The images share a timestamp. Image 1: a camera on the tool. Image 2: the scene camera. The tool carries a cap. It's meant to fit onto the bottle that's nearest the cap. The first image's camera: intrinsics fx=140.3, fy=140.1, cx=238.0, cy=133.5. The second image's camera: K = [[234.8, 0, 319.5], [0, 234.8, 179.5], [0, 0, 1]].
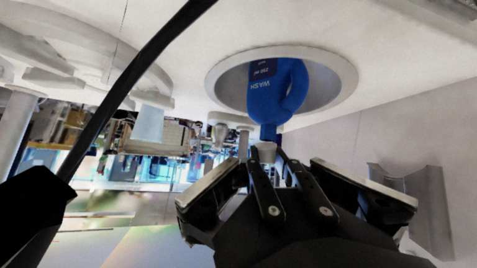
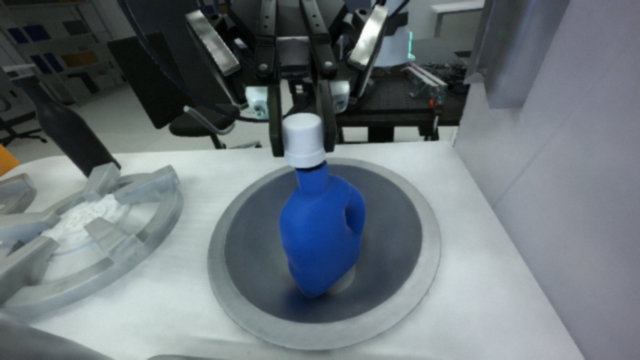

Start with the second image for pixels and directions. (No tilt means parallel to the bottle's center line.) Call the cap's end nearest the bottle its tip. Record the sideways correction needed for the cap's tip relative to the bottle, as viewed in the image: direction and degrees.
Right, 4.2°

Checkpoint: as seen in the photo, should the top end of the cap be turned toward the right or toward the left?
left

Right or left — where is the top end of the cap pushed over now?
It is pushed over to the right.

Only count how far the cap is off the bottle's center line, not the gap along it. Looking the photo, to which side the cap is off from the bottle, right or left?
Left

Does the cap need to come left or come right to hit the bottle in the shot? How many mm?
Right, 2 mm
